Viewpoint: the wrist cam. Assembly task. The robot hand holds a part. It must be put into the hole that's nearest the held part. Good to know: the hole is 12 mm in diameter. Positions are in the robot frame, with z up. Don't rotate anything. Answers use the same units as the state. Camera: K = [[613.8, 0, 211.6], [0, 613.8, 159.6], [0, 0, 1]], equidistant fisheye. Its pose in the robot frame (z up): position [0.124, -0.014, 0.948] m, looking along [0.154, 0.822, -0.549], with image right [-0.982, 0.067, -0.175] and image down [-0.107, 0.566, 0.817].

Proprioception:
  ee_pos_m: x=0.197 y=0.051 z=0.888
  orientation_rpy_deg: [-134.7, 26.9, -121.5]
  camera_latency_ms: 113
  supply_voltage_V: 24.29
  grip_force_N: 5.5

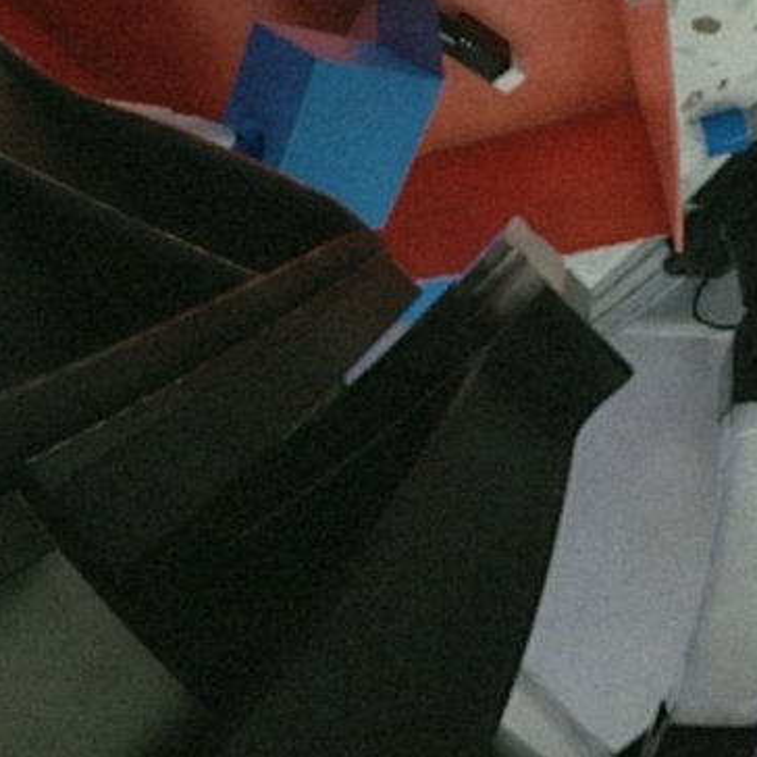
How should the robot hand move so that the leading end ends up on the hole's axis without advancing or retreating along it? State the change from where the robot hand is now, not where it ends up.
x=0.000 y=0.001 z=0.001
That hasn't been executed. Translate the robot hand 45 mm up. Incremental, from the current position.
x=0.000 y=0.000 z=0.045
